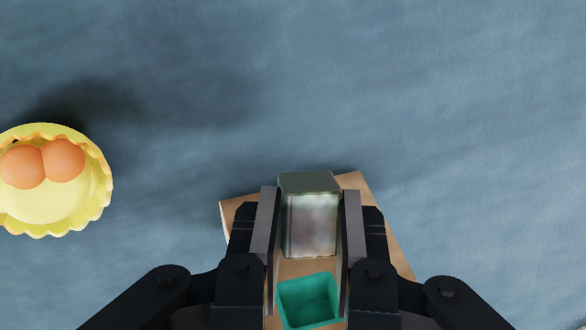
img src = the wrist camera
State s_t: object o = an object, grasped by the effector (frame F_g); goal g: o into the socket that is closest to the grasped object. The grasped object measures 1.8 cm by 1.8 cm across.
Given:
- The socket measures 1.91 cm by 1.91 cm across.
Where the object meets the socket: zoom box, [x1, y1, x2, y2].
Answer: [210, 110, 430, 330]
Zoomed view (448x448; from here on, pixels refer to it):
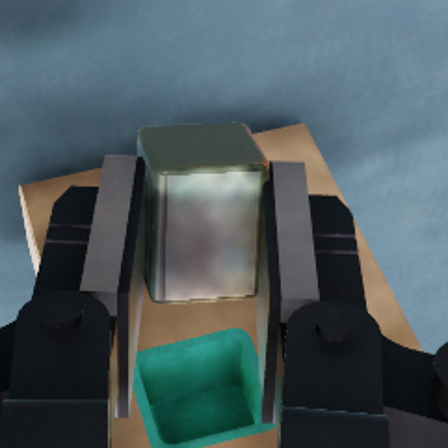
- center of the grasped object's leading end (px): (197, 276)
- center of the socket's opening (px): (202, 389)
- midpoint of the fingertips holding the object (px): (202, 233)
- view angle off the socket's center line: 37°
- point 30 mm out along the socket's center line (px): (195, 272)
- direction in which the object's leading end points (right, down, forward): [-0.02, 0.93, 0.36]
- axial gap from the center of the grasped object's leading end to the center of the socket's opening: 28.5 mm
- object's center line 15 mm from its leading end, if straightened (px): (194, 210)
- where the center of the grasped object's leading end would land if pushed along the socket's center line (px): (203, 387)

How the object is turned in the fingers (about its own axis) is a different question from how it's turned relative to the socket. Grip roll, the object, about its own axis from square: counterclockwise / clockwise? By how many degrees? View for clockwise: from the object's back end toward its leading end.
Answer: 12° counterclockwise

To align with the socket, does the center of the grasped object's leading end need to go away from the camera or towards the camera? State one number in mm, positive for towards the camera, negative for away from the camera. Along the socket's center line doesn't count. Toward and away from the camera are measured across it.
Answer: 0.4

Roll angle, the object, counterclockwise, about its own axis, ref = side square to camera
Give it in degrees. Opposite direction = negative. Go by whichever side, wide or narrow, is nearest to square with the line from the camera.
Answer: 12

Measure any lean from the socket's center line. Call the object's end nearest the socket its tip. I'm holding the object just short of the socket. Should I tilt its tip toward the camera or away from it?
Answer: Away from the camera.

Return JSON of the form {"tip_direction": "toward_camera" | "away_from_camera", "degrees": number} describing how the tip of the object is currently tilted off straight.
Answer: {"tip_direction": "toward_camera", "degrees": 20}

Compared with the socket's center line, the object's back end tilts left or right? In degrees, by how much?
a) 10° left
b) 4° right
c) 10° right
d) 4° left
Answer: b

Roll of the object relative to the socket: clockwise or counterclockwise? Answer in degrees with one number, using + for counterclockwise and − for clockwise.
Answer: -5
